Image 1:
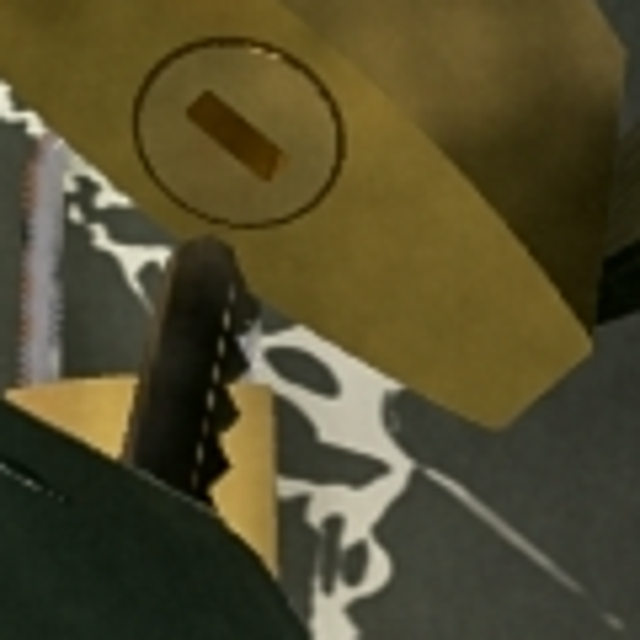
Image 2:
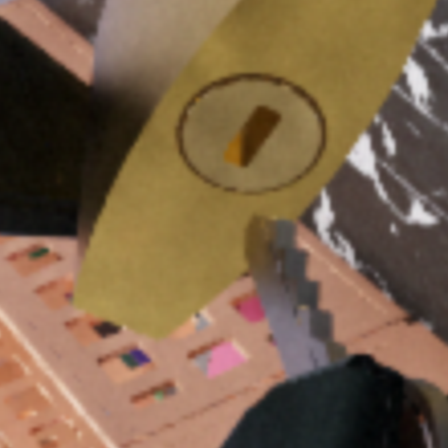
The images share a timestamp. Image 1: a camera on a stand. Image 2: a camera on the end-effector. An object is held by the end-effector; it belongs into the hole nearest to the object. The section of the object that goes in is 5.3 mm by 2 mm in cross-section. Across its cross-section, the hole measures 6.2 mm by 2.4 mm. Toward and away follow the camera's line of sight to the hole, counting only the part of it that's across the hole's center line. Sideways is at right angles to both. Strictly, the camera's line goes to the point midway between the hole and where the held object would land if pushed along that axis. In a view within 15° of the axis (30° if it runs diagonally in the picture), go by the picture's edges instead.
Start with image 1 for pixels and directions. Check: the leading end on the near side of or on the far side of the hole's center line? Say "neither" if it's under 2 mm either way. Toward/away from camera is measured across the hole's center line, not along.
neither
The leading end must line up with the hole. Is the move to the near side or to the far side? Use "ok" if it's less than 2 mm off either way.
ok
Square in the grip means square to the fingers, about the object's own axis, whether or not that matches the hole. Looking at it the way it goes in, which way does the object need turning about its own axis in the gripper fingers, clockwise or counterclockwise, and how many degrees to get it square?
12° clockwise
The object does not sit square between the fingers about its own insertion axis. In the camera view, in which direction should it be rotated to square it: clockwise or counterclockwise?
Clockwise
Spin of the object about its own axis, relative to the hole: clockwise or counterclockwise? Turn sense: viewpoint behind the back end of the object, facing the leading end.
counterclockwise
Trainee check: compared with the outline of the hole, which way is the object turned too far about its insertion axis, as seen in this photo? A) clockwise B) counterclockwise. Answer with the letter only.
B
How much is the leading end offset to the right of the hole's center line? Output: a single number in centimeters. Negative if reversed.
0.05
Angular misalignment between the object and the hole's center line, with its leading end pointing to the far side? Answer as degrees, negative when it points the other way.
-11
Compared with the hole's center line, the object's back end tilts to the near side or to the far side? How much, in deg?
11° to the far side
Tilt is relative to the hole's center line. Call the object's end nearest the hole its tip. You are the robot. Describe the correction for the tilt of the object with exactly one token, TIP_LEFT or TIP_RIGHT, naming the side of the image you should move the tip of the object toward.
TIP_RIGHT
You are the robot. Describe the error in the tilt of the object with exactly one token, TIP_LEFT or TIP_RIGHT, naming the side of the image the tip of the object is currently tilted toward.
TIP_LEFT
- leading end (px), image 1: (209,246)
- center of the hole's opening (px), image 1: (238,136)
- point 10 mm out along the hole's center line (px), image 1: (206,226)
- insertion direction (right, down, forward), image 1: [0.03, -0.58, 0.82]
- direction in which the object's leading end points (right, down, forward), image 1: [0.02, -0.74, 0.68]
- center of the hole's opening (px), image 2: (251,136)
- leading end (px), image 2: (258,224)
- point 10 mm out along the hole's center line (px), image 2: (254,217)
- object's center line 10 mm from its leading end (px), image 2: (289,305)
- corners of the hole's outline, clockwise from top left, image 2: (258,103), (284,114), (245,170), (219,158)
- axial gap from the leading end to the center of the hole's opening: 1.13 cm
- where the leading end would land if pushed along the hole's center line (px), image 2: (255,132)
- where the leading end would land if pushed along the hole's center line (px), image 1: (245,143)
